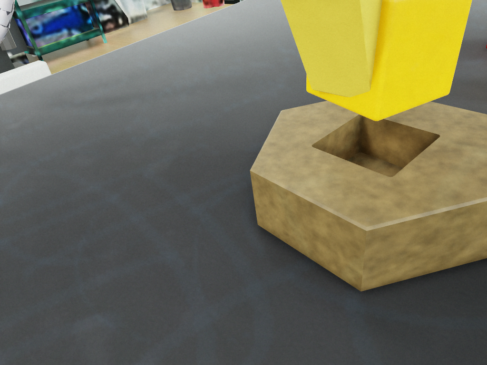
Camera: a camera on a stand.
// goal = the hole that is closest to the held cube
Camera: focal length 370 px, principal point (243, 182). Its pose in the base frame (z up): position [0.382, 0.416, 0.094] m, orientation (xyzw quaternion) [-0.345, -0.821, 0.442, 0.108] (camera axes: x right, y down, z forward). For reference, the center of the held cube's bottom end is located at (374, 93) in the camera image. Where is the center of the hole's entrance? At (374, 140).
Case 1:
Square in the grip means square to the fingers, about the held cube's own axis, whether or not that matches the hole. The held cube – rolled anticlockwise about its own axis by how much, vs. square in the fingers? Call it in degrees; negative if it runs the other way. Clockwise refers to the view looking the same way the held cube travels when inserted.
-11.4

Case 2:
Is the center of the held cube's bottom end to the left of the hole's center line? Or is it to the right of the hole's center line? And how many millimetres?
1 mm left

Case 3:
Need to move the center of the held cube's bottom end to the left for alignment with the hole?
no

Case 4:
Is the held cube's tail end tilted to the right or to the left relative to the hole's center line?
right

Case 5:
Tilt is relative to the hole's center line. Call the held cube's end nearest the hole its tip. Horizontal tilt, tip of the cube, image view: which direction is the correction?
Right

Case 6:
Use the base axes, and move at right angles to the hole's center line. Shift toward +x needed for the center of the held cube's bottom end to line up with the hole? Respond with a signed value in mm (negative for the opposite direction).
-4

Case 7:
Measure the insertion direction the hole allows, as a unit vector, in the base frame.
[0.00, 0.00, -1.00]

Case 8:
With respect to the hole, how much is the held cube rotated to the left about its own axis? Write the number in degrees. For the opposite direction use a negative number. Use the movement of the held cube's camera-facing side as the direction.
11.5

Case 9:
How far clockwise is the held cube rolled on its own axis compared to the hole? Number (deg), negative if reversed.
11.5

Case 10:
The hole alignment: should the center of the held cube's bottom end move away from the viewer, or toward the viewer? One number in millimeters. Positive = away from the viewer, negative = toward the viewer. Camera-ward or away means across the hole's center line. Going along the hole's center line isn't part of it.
4

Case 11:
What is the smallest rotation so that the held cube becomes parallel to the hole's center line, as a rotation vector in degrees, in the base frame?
[0, 4, 0]

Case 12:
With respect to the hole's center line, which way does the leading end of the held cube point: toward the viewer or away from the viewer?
toward
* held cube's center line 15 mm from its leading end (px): (380, 43)
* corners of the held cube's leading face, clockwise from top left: (304, 92), (372, 71), (450, 95), (376, 123)
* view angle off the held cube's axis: 69.3°
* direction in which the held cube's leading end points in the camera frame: [0.08, 0.83, 0.56]
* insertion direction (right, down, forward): [0.13, 0.80, 0.59]
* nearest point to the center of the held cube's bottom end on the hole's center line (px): (379, 89)
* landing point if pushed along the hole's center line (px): (369, 146)
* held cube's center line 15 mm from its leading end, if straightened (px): (378, 44)
